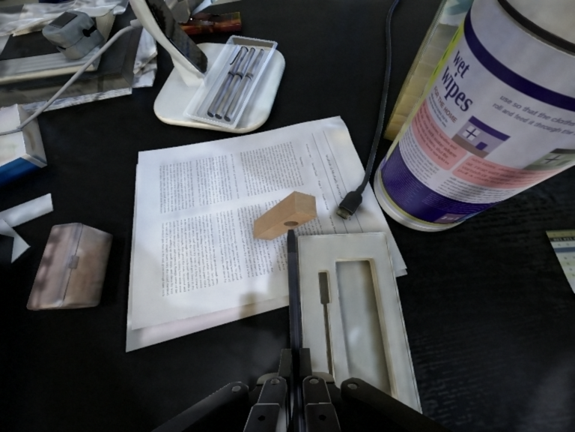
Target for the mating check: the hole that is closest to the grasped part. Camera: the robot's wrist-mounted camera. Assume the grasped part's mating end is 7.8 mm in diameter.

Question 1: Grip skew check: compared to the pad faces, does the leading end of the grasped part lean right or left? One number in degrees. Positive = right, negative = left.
0
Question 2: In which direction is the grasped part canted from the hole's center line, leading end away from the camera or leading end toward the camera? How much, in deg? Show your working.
If it were straight, the grasped part would be seen about 72° from end-on
It's seen about 72° from end-on
Its back end leans 72 - 72 = 0°
=> 0 degrees
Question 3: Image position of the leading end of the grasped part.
x=290, y=229
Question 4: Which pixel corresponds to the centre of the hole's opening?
x=291, y=223
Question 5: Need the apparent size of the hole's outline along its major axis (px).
15 px
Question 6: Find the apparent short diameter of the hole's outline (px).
5 px
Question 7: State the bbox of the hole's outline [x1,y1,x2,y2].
[283, 221, 298, 226]
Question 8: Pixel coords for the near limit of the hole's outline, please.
x=290, y=221
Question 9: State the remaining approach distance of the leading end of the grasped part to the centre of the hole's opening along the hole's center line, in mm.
5.5 mm
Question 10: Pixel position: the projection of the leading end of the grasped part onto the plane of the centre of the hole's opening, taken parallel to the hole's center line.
x=290, y=223
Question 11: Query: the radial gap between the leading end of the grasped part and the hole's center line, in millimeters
2.1 mm
